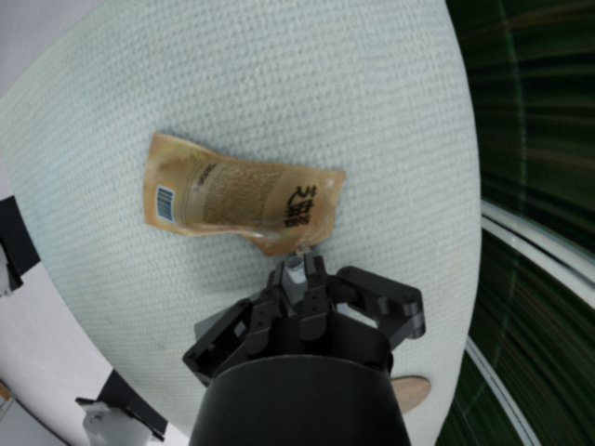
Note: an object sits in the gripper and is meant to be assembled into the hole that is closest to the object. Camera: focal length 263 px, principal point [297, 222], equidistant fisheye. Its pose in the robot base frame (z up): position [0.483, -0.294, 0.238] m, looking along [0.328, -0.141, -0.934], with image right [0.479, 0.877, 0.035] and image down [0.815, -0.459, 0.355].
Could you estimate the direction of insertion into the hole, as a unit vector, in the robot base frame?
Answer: [0.99, -0.16, 0.00]
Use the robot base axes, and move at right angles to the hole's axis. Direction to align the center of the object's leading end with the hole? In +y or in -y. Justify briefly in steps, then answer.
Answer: Move right ≈ -9.2 mm, along [0.16, 0.97, -0.18]
Move away from the camera ≈ 0.0 mm, along [-0.03, -0.18, -0.98]
y: -9.2 × 0.97 + 0.0 × -0.18 = -8.9 mm
So: -y
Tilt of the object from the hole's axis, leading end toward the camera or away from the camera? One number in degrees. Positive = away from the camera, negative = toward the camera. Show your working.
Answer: Leading end at [301, 277]
10 mm back along its center line: [297, 267]
If it were straight, that would be at [297, 266]
The difference has a component of 0.7 px toward the camera
At about 0.64 px/mm, that's 0.7 / 0.64 = 1.1 mm
Its tail end leans asin(1.1 / 10) = 6° that way, so its leading end points away from the camera
So: 6
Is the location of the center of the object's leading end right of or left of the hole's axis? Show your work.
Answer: Leading end at [301, 277], hole at [301, 306]
Gap along the axis ≈ 26.9 mm
Pushed straight in, it lands at [311, 302]
Its miss has a component of 11.0 px right
Scale that way ≈ 1.2 px/mm
Offset = 11.0 / 1.2 = 9.2 mm
So: right
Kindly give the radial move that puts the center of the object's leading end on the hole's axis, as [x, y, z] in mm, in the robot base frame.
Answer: [-1.5, -8.9, 1.7]
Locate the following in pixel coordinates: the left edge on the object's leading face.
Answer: [292, 281]
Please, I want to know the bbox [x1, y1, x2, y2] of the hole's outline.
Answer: [292, 299, 311, 313]
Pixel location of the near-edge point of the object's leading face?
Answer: [304, 282]
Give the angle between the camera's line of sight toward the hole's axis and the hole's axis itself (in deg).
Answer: 53 degrees
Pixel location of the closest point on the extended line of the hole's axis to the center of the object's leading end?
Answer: [290, 281]
